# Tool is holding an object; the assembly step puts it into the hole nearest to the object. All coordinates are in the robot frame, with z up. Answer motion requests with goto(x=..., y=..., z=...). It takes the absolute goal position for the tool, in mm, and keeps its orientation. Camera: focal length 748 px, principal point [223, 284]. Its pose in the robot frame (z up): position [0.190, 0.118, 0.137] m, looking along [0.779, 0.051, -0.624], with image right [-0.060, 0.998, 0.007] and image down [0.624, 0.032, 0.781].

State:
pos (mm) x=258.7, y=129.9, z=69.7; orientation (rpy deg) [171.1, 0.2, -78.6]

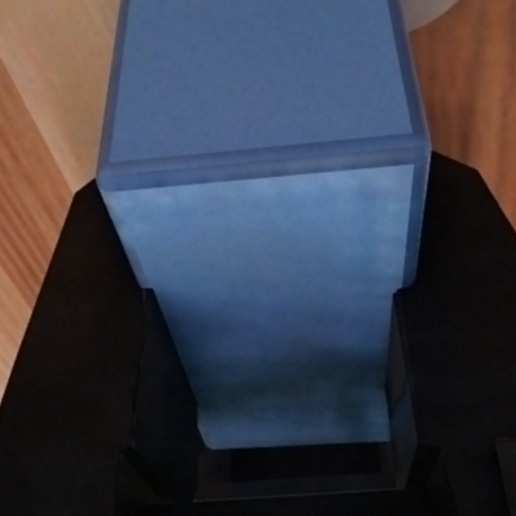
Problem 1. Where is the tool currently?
x=258.7, y=129.9, z=69.7
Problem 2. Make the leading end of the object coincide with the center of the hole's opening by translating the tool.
goto(x=264.6, y=130.6, z=71.0)
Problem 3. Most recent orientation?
[171.1, 0.2, -78.6]
